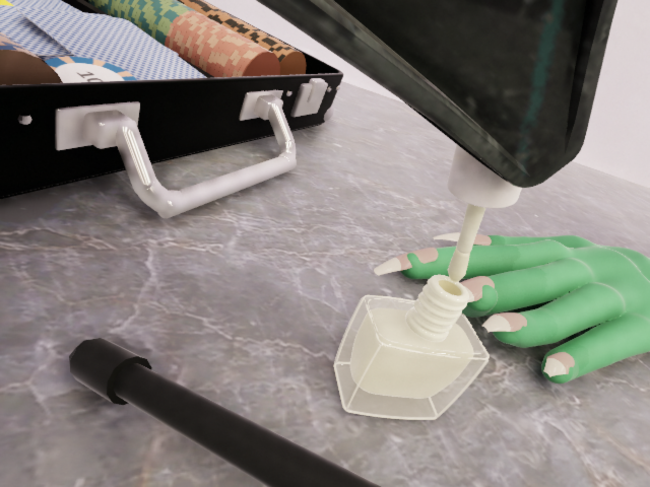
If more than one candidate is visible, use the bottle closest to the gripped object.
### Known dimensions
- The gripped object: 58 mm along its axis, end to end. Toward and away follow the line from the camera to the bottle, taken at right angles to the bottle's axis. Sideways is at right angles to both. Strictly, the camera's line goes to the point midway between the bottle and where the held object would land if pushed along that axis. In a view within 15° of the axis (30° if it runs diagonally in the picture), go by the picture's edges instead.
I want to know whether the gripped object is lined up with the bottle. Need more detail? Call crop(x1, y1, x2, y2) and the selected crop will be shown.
crop(410, 180, 540, 310)
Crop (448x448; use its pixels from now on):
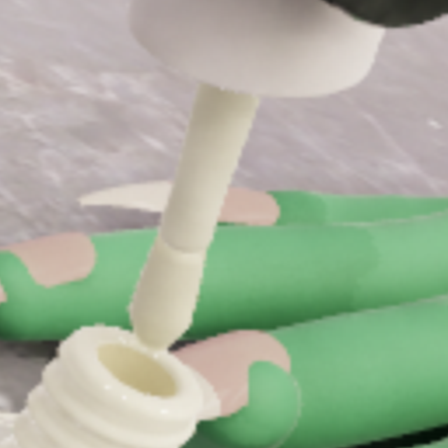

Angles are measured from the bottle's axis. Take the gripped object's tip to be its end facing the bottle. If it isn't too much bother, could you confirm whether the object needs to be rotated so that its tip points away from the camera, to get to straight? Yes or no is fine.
No

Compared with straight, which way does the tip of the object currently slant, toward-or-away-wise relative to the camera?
Away from the camera

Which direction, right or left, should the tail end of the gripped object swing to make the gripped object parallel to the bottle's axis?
Right

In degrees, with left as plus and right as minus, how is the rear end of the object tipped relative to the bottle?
+13°

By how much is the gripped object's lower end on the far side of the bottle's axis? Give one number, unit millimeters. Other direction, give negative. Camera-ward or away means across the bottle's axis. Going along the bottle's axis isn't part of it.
0.4
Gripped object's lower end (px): (151, 342)
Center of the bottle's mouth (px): (138, 368)
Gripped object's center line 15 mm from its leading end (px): (199, 184)
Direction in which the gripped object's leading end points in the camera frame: [-0.04, 0.80, 0.60]
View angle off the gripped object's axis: 51°
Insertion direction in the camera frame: [-0.34, 0.77, 0.53]
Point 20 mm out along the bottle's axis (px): (281, 163)
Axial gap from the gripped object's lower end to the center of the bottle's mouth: 2.3 mm
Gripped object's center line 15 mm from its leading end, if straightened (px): (257, 189)
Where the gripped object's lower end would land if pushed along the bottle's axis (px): (136, 363)
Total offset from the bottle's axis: 0.5 mm
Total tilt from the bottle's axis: 17°
